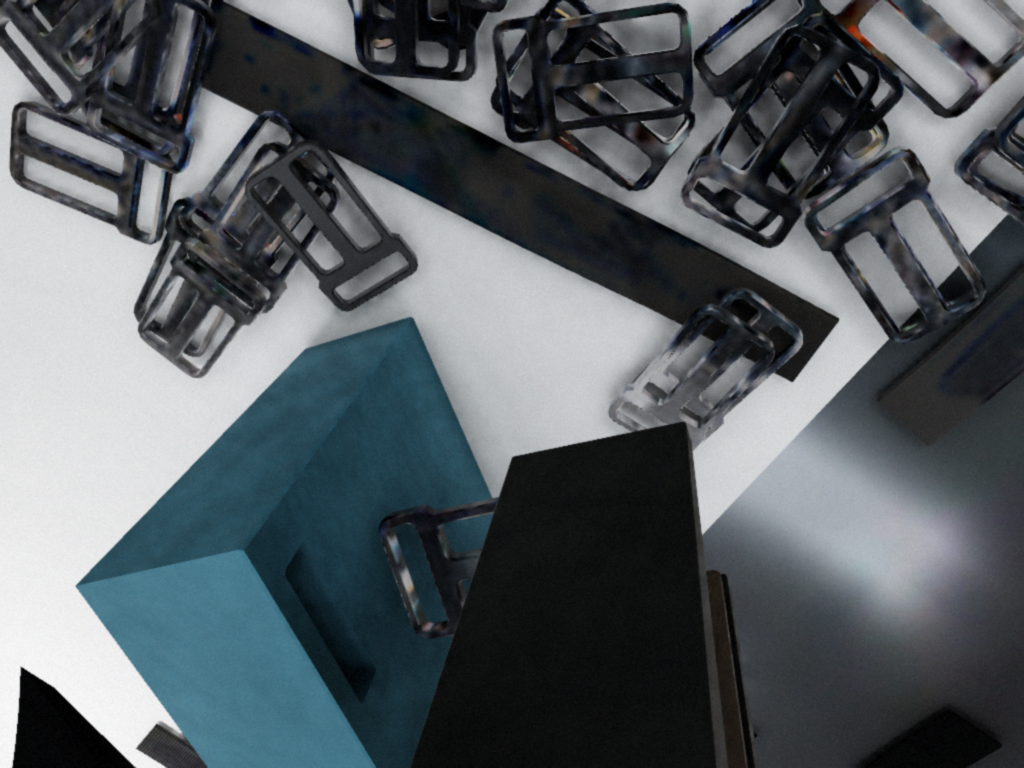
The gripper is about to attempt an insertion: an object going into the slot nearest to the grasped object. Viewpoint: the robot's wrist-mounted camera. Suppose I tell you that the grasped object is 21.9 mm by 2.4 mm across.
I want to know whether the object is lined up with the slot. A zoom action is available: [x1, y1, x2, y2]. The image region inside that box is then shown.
[220, 438, 550, 768]
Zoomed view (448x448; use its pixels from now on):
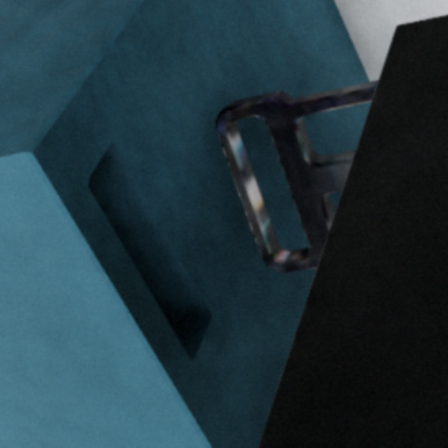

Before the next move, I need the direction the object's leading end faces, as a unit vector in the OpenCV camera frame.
[-0.92, 0.25, 0.29]

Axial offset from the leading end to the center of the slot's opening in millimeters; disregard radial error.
6.1 mm

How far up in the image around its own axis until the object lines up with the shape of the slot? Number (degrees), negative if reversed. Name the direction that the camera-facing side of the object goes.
-14

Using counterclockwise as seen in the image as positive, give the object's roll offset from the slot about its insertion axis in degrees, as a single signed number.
-14

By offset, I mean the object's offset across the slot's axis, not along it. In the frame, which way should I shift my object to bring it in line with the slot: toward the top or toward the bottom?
bottom

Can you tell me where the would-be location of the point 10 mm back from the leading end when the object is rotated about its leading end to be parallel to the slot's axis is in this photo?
(316, 177)

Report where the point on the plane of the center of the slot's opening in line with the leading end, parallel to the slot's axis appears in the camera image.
(197, 200)

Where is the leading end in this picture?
(241, 191)

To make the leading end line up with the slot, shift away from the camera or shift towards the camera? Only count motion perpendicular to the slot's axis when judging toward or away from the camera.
Towards

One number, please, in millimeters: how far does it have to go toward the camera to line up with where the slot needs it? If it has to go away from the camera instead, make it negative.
+10.9 mm

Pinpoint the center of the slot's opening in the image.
(153, 253)

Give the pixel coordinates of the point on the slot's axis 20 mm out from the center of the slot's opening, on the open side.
(316, 224)

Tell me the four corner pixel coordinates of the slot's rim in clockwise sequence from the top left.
(112, 140), (212, 315), (192, 363), (85, 183)

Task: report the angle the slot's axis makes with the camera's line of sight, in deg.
57

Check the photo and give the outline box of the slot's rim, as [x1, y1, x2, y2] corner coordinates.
[85, 140, 212, 363]
